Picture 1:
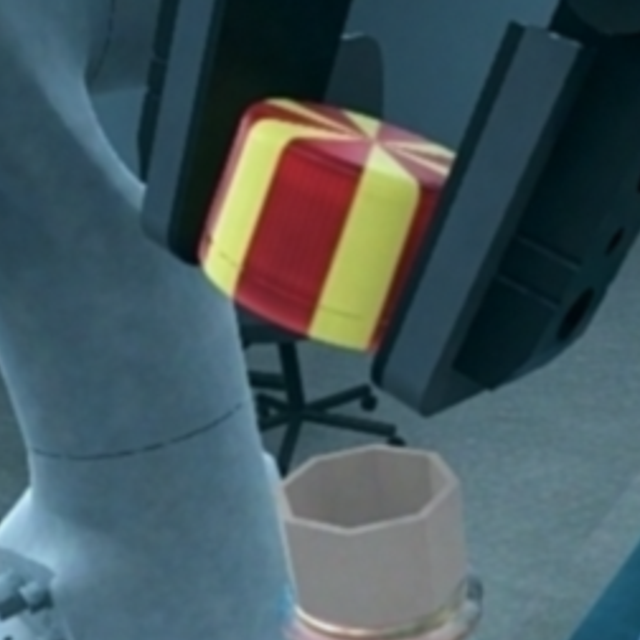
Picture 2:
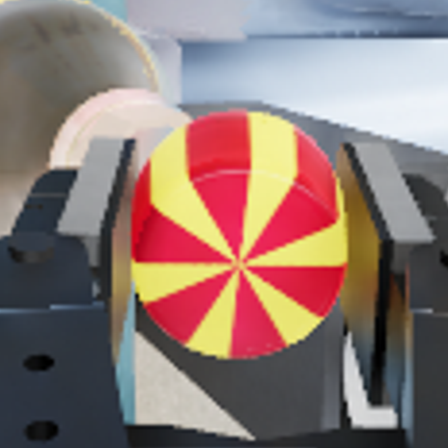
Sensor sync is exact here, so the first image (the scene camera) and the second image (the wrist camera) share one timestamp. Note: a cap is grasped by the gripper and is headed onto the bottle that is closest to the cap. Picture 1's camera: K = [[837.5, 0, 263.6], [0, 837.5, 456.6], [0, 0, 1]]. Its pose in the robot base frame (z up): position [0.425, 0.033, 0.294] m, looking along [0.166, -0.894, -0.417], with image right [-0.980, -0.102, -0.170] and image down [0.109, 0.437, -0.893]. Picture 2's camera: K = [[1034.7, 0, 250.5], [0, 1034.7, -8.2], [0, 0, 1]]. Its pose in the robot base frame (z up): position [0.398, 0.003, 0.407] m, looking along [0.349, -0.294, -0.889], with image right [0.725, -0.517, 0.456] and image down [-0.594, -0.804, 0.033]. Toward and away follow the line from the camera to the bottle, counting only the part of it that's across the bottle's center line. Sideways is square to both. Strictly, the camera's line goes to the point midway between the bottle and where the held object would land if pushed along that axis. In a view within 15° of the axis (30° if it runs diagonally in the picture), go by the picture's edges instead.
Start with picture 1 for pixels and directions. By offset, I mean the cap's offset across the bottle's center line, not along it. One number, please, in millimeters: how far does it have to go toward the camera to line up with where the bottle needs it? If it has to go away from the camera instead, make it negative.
-2 mm

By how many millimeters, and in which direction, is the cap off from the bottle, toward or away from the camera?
2 mm toward the camera

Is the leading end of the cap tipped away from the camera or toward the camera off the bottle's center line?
away

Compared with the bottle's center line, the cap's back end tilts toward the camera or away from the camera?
toward

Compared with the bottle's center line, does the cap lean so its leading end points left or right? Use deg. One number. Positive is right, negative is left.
-26

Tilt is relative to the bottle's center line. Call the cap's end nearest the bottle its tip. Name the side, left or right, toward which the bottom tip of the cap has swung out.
left

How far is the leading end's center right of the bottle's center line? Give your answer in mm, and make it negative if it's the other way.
-1
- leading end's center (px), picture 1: (324, 287)
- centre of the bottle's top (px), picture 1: (363, 485)
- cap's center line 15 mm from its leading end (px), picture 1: (365, 167)
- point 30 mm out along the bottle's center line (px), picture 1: (334, 272)
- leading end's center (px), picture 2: (237, 209)
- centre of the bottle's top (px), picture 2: (164, 186)
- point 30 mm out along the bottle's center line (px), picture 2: (240, 226)
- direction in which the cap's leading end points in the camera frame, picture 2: [-0.03, -0.21, 0.98]
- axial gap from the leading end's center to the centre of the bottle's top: 29 mm
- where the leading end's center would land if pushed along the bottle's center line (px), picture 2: (164, 173)
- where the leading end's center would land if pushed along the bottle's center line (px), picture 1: (353, 492)
